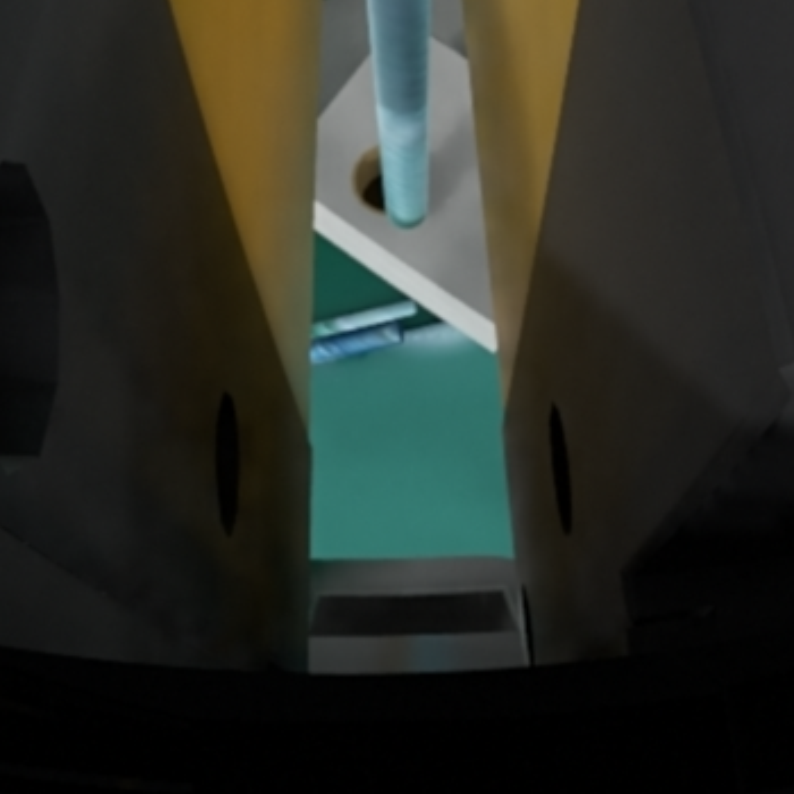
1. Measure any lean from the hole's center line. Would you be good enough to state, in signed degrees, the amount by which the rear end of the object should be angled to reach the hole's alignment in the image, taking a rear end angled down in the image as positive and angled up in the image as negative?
+4.4°

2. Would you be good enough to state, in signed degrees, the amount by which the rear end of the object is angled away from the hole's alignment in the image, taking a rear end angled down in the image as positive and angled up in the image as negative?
-4.4°

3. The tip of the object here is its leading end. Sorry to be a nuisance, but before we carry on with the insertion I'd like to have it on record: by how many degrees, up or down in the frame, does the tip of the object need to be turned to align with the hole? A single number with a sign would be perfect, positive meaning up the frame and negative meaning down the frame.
+4.4°

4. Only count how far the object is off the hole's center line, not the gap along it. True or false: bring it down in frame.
False

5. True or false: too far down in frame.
True

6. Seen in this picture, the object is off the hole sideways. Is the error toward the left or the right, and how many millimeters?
Toward the right, 3.5 mm

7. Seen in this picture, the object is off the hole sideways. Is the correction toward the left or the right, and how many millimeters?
Toward the left, 3.5 mm
